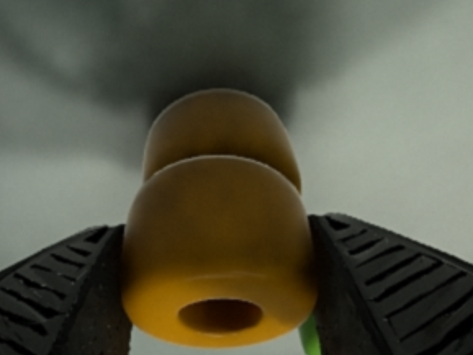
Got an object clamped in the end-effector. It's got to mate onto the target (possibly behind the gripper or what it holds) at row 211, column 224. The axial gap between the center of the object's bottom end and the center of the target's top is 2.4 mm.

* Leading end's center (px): (216,208)
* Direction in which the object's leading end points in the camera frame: [-0.07, -0.73, 0.68]
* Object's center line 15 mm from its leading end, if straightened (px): (225,284)
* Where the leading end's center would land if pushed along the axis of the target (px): (215,198)

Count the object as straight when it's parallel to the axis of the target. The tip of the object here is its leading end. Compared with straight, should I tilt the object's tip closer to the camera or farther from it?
Farther from the camera.

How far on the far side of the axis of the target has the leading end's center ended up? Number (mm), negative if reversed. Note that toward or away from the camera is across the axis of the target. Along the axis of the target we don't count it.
-3.3

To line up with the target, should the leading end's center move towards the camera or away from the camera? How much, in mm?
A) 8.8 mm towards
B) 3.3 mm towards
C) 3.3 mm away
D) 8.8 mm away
C

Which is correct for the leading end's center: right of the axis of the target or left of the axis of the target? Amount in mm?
Left, 1.3 mm

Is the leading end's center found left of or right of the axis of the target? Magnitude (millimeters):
Left, 1.3 mm

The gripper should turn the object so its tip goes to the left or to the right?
So the tip goes to the left.

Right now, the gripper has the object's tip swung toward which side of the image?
Right
